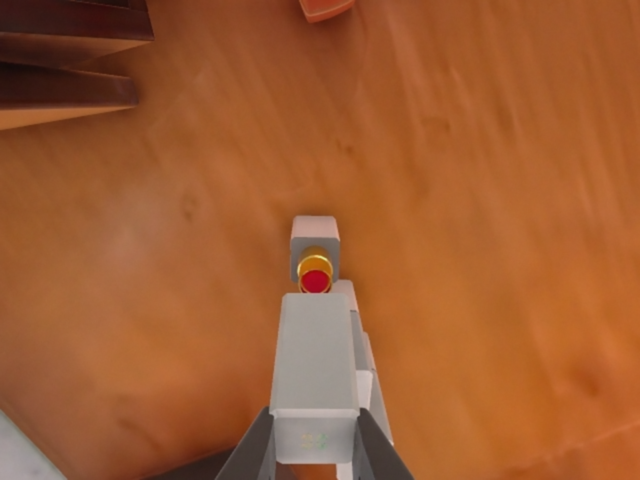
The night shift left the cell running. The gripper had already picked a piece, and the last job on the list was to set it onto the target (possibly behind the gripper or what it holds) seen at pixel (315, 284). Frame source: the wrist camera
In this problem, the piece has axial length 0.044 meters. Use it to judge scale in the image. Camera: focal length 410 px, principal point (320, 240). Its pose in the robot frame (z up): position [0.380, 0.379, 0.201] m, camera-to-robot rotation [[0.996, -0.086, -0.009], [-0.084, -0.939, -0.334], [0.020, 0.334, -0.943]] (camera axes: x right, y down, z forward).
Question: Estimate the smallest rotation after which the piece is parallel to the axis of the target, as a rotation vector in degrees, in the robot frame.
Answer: [-12, 2, 0]
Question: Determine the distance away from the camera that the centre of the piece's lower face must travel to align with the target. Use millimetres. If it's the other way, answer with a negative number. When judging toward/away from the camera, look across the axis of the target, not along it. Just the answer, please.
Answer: -1.9
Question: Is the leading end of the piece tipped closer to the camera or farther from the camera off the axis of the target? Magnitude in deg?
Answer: closer, 12 degrees
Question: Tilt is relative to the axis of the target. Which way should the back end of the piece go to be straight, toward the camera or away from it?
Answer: Toward the camera, by 12°.
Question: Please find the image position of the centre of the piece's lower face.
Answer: (315, 318)
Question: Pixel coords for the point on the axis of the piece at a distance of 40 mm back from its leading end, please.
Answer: (314, 427)
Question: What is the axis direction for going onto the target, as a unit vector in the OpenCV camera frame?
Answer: [-0.02, -0.33, 0.94]
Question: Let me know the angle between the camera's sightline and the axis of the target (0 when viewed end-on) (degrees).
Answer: 26 degrees
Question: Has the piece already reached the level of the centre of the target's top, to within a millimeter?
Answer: no
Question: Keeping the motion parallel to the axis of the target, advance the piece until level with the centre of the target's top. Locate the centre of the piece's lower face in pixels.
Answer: (315, 288)
